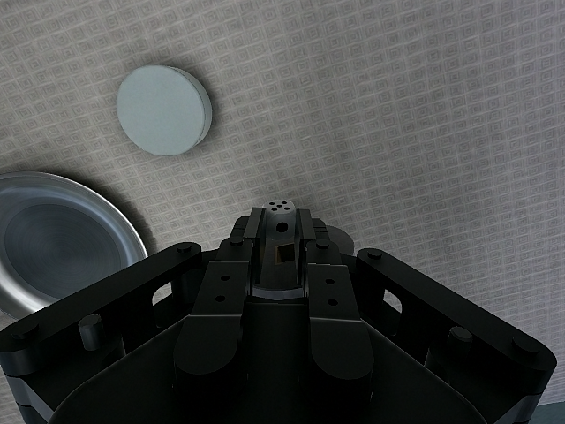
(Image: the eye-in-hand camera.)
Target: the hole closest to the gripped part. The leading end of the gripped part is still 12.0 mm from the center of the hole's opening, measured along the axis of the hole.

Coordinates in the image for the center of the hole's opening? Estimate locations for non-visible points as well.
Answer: (293, 251)
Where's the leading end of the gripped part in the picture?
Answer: (278, 232)
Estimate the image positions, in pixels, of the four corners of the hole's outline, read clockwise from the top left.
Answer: (277, 246), (308, 240), (311, 256), (276, 263)
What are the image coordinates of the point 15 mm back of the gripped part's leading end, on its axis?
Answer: (279, 208)
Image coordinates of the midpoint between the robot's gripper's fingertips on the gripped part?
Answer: (280, 231)
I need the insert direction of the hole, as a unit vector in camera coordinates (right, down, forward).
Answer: [0.23, 0.90, 0.37]
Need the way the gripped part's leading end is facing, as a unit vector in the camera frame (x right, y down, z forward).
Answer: [-0.02, 0.87, 0.49]
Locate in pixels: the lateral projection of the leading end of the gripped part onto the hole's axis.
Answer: (288, 232)
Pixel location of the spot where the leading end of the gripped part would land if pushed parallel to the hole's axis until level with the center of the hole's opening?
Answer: (283, 251)
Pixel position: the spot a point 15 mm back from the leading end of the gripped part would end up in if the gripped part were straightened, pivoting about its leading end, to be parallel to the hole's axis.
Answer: (272, 207)
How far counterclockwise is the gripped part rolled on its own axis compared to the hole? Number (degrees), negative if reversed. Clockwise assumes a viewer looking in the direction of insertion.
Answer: 11
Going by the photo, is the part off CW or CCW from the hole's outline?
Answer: It's off 11° CCW.
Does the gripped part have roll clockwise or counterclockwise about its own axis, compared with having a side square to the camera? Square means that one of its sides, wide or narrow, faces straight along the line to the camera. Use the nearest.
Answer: Counterclockwise
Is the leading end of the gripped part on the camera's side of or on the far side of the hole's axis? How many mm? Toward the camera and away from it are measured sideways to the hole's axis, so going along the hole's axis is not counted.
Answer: Far side, 3 mm
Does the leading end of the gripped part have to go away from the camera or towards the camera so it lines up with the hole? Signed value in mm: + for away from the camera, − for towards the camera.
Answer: -3
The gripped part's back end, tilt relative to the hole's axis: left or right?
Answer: Right
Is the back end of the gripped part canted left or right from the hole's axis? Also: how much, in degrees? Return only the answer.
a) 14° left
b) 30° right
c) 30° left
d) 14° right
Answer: d
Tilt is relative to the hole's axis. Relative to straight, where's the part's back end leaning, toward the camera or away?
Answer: It's leaning toward the camera.
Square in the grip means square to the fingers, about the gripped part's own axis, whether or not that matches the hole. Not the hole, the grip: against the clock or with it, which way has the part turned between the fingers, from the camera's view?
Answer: against
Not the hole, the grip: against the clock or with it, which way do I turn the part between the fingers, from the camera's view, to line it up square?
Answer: with
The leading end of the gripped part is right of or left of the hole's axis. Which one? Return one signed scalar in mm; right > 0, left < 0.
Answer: -5
